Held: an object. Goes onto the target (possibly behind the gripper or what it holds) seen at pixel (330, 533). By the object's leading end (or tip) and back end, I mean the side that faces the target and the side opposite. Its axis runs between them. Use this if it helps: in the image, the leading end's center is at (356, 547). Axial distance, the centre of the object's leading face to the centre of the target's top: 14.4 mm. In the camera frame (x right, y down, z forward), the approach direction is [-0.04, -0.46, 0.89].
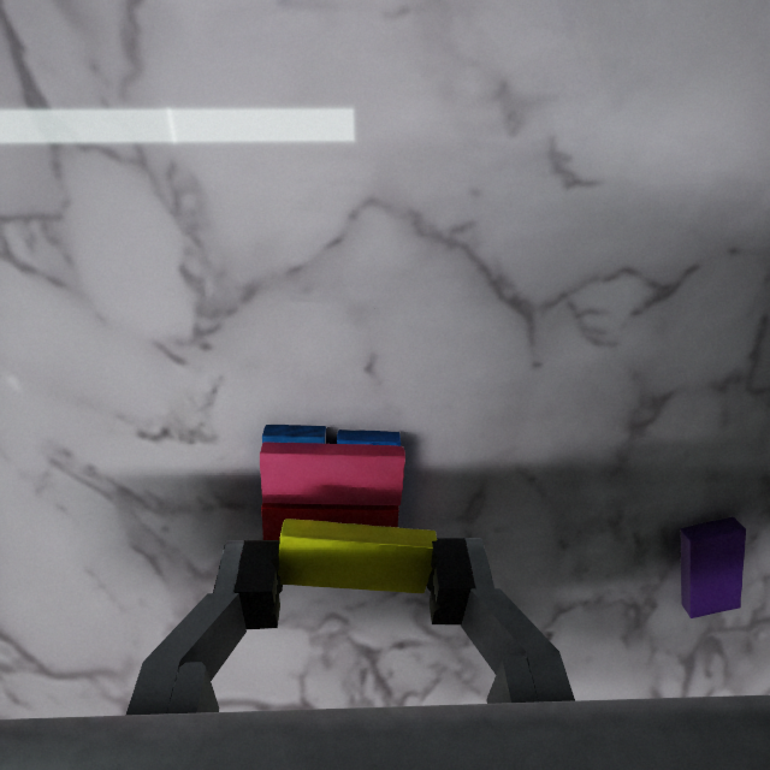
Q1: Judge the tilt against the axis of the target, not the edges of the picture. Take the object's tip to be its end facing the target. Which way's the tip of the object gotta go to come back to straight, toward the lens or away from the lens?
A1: Away

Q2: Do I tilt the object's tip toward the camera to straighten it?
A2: No.

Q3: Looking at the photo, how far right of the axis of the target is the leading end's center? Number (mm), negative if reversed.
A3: +8.0

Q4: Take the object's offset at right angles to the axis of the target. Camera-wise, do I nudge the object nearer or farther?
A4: farther

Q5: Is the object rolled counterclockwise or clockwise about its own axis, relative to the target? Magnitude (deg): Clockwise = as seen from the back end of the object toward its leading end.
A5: Clockwise, 6.3°

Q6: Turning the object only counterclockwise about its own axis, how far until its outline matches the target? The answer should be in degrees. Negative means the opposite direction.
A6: +6.3

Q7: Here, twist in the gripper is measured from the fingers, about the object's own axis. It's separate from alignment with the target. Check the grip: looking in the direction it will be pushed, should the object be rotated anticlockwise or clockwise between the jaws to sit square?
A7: It should be rotated anticlockwise between the jaws.

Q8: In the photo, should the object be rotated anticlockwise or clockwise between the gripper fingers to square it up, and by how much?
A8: It should be rotated 7.1° anticlockwise between the fingers.

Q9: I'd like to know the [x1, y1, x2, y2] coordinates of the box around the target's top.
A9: [260, 507, 400, 556]

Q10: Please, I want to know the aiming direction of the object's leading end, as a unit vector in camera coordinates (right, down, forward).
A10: [-0.06, -0.52, 0.85]

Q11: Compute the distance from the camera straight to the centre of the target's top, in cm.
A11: 17.1 cm

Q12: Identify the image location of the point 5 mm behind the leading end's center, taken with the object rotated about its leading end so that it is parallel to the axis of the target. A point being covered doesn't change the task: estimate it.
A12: (356, 560)

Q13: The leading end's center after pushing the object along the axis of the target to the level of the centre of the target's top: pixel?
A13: (356, 513)

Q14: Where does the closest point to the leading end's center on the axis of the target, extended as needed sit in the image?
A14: (327, 567)
